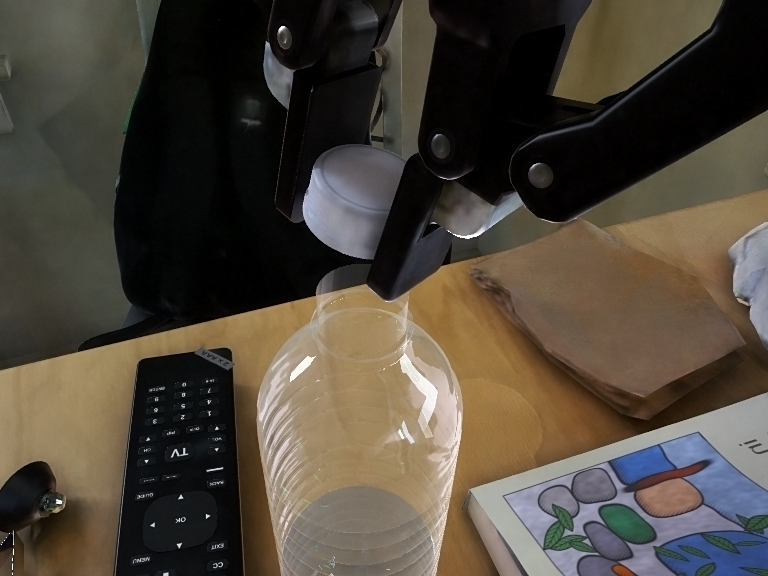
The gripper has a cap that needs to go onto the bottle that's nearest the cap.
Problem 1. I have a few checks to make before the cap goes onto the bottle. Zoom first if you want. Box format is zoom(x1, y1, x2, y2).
zoom(190, 70, 530, 410)
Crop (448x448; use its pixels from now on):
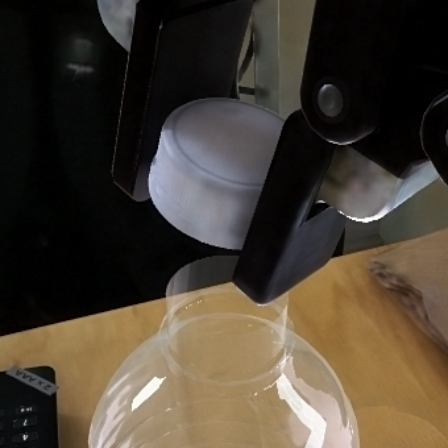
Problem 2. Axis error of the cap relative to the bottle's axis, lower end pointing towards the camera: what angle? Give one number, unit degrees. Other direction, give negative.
-6
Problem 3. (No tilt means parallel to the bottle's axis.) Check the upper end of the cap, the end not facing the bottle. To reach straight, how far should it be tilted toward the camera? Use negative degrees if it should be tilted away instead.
-6°
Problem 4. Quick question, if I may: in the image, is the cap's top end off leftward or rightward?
It is off 12° rightward.
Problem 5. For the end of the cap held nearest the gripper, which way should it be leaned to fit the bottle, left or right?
left
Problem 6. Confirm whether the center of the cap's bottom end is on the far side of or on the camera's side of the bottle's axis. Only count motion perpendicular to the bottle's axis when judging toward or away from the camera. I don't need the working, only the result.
far side
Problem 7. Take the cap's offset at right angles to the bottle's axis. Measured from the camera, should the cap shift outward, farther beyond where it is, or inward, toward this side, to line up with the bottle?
Inward
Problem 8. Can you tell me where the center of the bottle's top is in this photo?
(227, 329)
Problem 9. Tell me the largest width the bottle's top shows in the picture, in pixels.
137
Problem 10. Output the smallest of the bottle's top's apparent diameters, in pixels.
94
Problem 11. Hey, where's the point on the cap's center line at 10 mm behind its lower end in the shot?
(239, 151)
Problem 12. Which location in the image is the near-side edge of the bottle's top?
(226, 380)
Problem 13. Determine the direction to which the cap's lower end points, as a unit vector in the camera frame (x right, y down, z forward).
[-0.24, 0.68, 0.70]
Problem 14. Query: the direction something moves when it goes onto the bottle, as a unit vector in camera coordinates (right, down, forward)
[-0.03, 0.76, 0.65]
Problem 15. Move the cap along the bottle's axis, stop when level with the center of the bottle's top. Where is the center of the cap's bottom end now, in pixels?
(225, 317)
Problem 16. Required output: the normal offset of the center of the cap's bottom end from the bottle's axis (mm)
3.6
